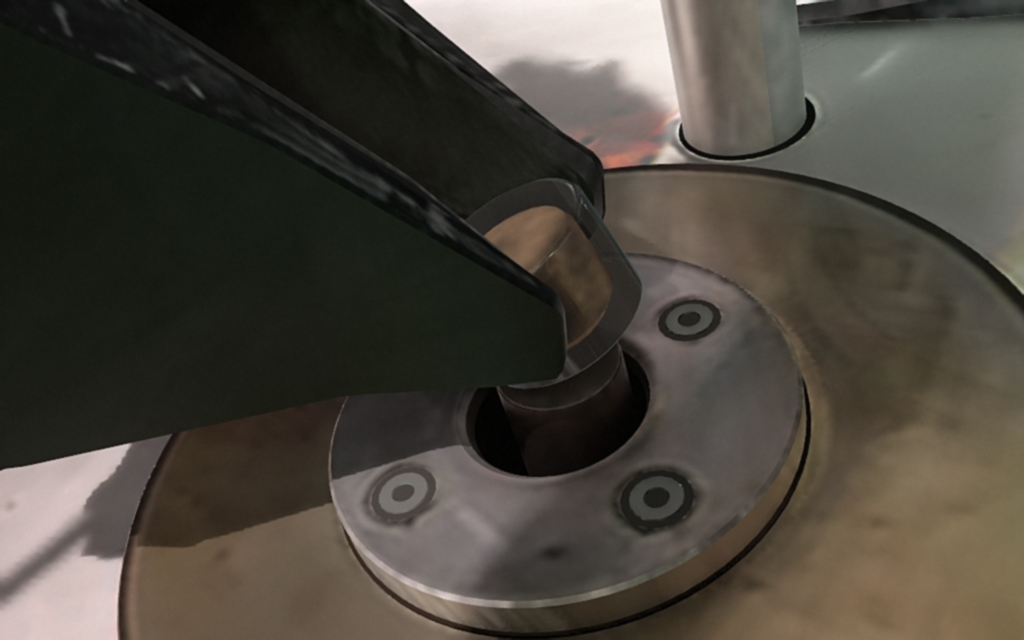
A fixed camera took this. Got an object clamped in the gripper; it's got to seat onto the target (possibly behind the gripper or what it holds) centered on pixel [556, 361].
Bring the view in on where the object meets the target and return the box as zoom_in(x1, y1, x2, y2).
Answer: zoom_in(430, 180, 690, 440)
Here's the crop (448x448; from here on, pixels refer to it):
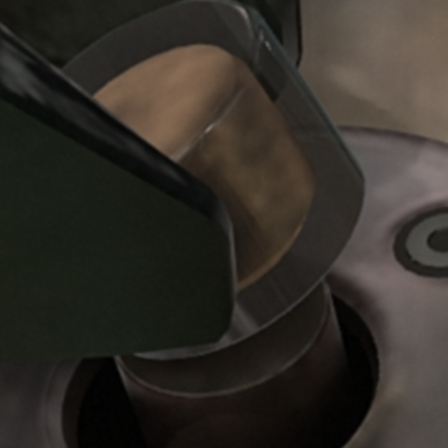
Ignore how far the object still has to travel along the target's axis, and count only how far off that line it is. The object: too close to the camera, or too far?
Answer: Too far
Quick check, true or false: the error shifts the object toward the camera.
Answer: False
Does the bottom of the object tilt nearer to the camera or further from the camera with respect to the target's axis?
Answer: nearer
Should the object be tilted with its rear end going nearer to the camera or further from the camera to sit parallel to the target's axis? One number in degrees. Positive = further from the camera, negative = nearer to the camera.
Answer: -5
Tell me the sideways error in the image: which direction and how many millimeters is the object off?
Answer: Right, 2.7 mm
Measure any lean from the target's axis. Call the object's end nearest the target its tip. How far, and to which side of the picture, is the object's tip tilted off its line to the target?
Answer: 17° to the right
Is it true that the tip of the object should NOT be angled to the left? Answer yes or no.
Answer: no
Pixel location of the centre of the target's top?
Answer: (218, 313)
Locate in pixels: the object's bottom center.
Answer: (233, 248)
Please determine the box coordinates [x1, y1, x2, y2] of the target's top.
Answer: [108, 237, 329, 395]
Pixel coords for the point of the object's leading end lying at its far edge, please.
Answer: (212, 170)
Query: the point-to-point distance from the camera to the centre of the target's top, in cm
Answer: 15.0 cm
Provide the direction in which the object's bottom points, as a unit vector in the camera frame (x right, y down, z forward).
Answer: [0.53, 0.68, 0.51]
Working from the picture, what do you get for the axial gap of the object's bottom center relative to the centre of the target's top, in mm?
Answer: 4.3
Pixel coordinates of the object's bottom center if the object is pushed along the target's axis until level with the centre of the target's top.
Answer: (244, 286)
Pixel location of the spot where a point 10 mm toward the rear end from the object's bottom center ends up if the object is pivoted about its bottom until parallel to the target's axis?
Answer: (205, 152)
